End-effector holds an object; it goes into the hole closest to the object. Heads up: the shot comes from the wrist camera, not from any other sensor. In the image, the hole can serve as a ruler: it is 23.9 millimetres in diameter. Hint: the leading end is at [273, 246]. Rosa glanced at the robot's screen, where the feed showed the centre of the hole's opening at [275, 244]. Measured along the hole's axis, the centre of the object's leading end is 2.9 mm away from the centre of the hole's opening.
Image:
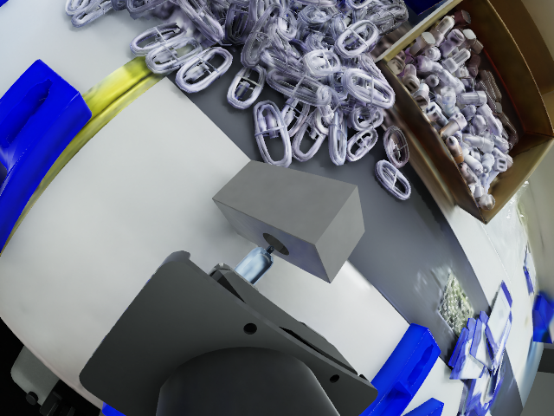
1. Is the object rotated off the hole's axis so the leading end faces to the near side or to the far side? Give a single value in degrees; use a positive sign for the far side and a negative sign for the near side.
-13

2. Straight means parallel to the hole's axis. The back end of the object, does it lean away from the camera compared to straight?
Yes

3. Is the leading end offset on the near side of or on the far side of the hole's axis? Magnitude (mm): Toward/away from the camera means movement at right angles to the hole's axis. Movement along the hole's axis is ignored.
Can't tell exactly from this view: probably between 7.0 mm to the near side and 5.0 mm to the far side. A closer look or another angle would help.

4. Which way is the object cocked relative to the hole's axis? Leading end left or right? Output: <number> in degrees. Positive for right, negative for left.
4
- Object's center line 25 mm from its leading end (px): [249, 271]
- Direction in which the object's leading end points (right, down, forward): [0.69, -0.71, 0.15]
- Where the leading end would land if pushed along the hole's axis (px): [275, 243]
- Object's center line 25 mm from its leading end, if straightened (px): [250, 273]
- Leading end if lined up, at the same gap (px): [273, 247]
